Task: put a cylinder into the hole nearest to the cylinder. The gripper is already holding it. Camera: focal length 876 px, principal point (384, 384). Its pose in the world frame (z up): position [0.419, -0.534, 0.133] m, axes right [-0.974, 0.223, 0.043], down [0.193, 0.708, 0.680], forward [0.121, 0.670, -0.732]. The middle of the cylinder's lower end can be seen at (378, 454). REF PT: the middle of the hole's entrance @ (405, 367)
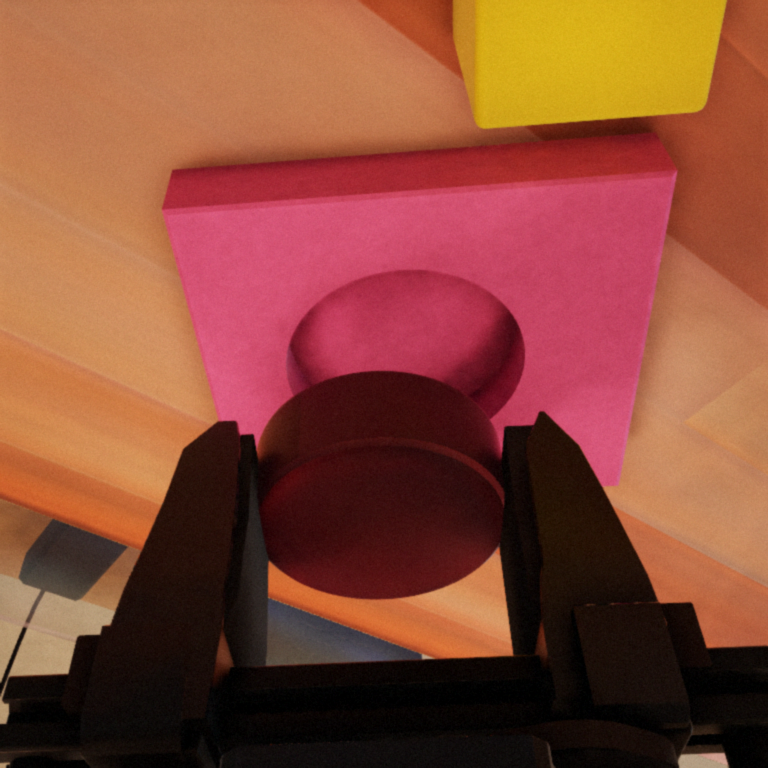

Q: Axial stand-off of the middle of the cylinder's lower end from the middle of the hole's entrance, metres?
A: 0.0163 m
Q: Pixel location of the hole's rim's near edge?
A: (400, 270)
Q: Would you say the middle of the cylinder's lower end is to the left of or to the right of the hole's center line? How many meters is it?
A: Left, 0.0060 m
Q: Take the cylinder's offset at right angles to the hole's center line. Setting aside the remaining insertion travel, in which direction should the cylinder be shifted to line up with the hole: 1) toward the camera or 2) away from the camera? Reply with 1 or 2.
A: 1
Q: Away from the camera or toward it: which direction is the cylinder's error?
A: Away from the camera.
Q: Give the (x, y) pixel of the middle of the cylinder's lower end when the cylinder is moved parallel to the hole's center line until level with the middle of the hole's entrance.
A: (375, 390)
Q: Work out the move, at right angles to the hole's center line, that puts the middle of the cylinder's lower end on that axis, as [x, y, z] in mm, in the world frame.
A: [-6.8, -4.2, 0.0]
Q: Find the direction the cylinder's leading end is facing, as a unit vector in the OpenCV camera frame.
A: [-0.03, -0.68, 0.73]
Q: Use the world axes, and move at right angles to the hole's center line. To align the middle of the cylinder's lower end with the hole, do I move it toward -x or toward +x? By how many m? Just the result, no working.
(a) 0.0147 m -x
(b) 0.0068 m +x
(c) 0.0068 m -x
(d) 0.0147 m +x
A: c
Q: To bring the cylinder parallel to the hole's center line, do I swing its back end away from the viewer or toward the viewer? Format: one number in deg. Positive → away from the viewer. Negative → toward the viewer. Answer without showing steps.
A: 0
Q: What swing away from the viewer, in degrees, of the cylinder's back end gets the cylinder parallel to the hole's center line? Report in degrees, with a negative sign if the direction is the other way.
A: 0
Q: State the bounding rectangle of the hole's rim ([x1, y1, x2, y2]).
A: [286, 270, 525, 448]
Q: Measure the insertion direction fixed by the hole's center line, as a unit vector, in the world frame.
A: [0.00, 0.00, -1.00]
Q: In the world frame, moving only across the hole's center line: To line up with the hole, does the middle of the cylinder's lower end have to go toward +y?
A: No
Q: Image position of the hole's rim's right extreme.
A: (524, 359)
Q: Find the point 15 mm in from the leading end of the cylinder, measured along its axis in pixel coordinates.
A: (381, 523)
